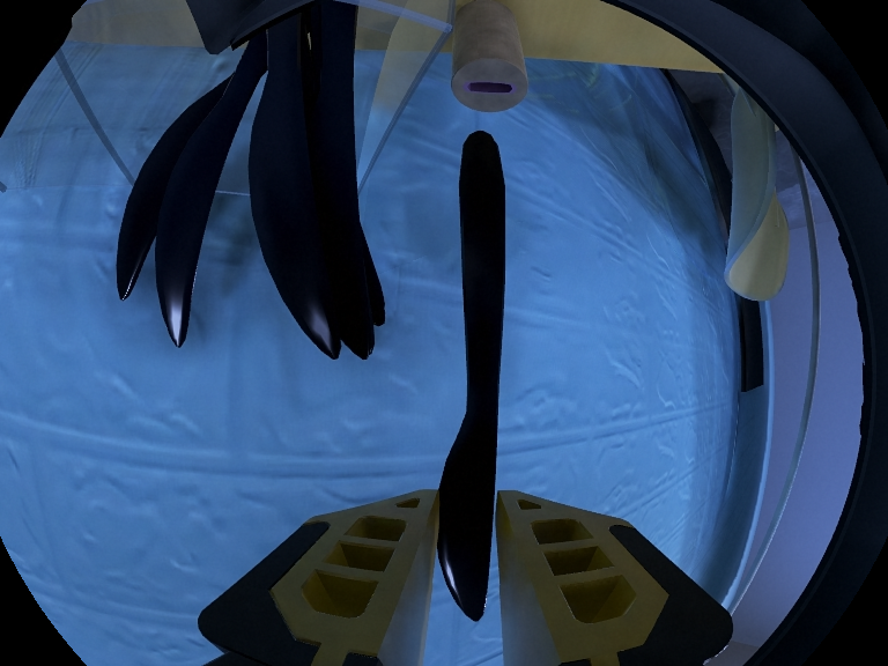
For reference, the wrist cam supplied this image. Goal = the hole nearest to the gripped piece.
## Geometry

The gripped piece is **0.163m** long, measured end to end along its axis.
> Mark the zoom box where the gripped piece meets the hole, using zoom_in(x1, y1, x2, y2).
zoom_in(300, 30, 590, 320)
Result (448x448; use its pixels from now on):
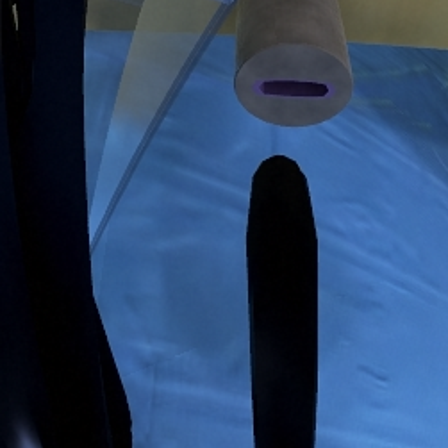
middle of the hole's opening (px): (294, 88)
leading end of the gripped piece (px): (279, 158)
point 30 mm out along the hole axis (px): (299, 181)
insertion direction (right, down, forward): [0.04, -0.99, 0.13]
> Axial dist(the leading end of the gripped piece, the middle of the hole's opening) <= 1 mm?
no
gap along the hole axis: 23.1 mm
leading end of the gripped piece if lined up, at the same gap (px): (297, 157)
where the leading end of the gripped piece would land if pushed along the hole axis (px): (277, 90)
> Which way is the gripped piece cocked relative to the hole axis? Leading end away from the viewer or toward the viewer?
toward
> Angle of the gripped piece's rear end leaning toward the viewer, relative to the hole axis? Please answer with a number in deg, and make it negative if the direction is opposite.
-4
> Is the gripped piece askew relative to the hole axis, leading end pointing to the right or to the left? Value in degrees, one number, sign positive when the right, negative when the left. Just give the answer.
+1
